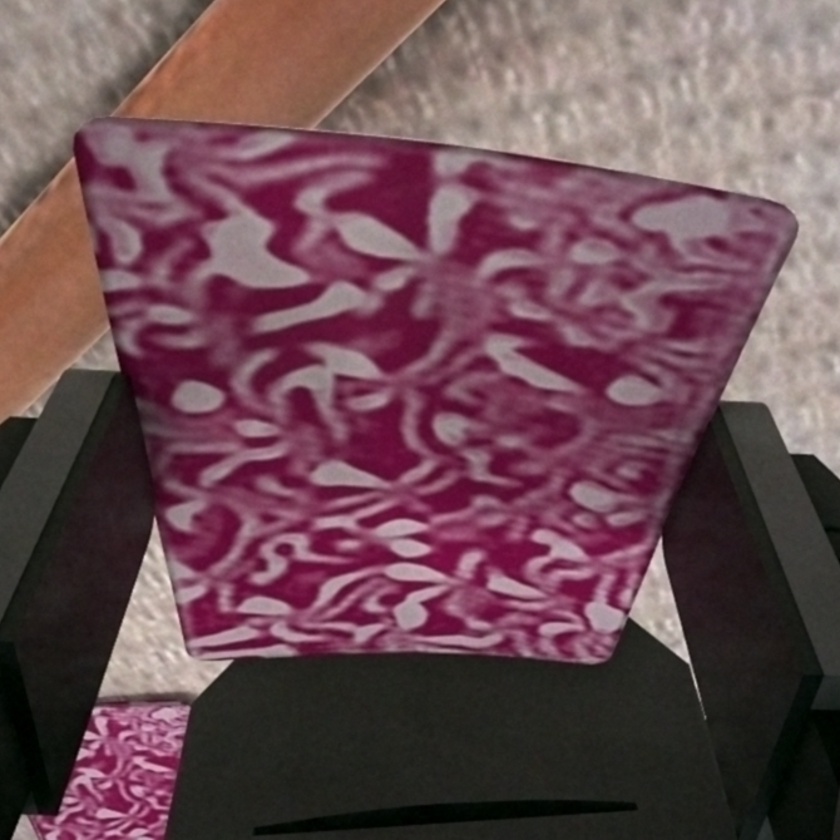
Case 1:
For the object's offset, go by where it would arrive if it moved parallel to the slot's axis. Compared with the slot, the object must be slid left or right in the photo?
Right

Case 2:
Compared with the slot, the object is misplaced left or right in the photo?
Left

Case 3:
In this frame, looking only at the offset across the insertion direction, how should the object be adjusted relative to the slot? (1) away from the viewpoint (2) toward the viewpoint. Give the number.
2

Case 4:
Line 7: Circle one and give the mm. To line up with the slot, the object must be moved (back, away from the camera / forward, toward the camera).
Forward, toward the camera, 3.5 mm

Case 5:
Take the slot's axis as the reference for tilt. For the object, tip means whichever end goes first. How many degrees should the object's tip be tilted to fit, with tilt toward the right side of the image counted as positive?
5°

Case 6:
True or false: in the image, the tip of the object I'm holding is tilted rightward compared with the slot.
False

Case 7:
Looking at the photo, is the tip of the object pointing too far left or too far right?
It's pointing too far left.

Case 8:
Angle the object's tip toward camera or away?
toward

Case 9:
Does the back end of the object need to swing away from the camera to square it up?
Yes

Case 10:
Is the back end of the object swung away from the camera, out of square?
No
